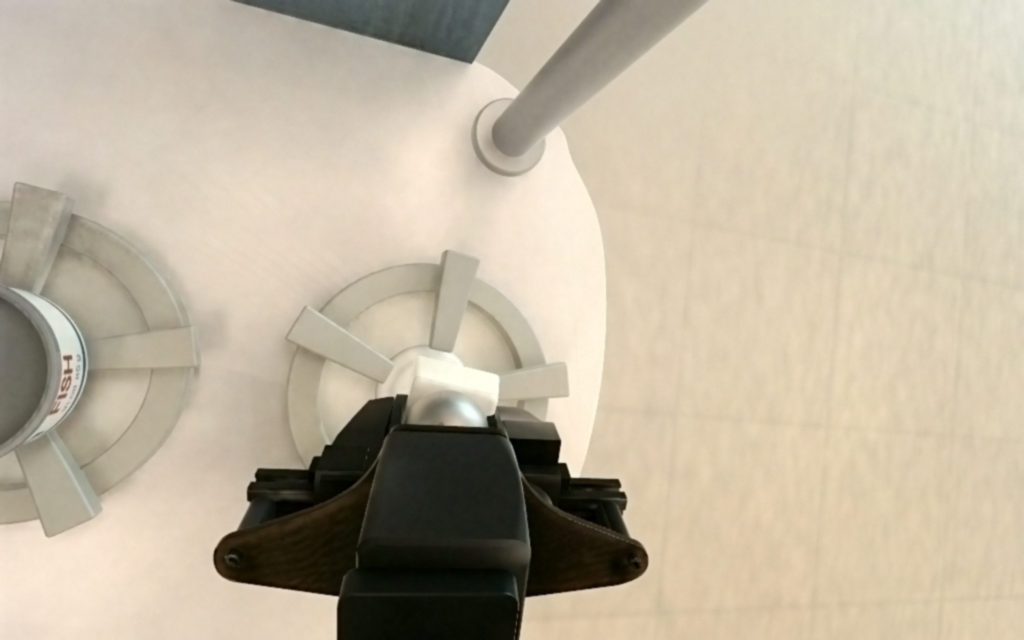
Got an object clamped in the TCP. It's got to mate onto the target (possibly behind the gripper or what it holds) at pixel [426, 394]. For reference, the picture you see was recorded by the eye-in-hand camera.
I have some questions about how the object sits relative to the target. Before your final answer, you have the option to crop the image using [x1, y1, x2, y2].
[350, 320, 530, 500]
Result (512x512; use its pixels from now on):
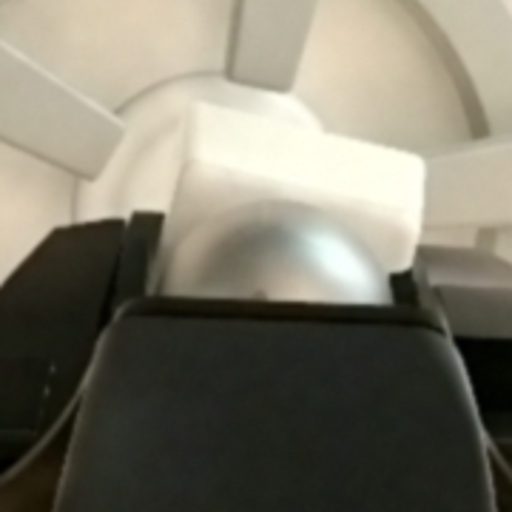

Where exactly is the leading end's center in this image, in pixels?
(277, 248)

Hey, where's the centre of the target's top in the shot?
(218, 212)

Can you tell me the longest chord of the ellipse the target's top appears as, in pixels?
203

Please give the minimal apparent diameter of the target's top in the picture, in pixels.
193

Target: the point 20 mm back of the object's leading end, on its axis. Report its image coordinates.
(276, 265)

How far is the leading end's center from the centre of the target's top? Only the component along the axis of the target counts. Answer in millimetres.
Can't tell exactly from nearly end-on: about 36 to 66 mm. A side view would settle it.

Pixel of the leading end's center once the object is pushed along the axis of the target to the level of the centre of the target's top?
(219, 213)

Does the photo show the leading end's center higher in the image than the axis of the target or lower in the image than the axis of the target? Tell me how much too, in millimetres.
0.1 mm lower

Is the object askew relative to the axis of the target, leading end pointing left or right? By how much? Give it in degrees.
12° right

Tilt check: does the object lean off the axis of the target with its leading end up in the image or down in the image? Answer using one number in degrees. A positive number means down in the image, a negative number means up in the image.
+1

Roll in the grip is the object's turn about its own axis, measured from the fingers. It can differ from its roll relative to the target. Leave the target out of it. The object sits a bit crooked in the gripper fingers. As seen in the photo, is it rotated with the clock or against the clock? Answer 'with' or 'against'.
with

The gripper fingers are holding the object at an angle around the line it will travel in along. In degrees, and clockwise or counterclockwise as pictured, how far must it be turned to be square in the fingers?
11 degrees, counterclockwise
